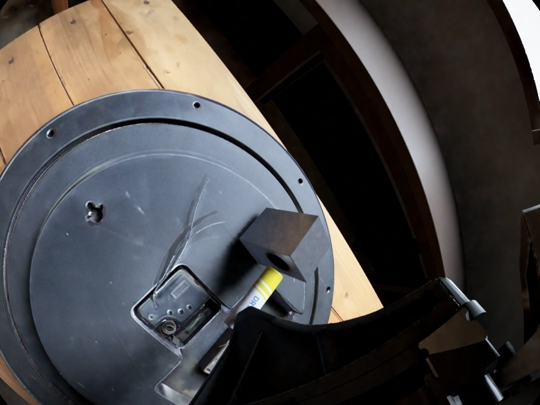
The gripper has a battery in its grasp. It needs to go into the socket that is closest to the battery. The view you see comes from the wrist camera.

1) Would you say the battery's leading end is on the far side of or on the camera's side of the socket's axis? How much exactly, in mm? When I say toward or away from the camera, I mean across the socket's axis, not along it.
Unclear from this view: probably between 8.0 mm to the camera's side and 2.0 mm to the far side. I'd look again from closer, or from another side.
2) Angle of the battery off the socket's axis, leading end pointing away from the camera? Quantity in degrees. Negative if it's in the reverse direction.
-3.0
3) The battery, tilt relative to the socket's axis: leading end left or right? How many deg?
0.7° left
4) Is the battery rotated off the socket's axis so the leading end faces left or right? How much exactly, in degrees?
0.7° left
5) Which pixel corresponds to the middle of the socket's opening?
(278, 262)
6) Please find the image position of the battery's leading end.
(275, 271)
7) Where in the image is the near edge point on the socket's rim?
(280, 258)
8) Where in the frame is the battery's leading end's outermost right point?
(283, 277)
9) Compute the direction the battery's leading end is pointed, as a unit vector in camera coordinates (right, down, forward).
[0.58, -0.69, 0.43]
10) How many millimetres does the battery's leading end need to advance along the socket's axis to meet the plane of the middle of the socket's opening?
7.8 mm
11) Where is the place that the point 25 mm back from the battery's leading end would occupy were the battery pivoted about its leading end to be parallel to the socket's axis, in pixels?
(253, 299)
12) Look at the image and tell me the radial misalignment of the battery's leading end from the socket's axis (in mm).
3.8
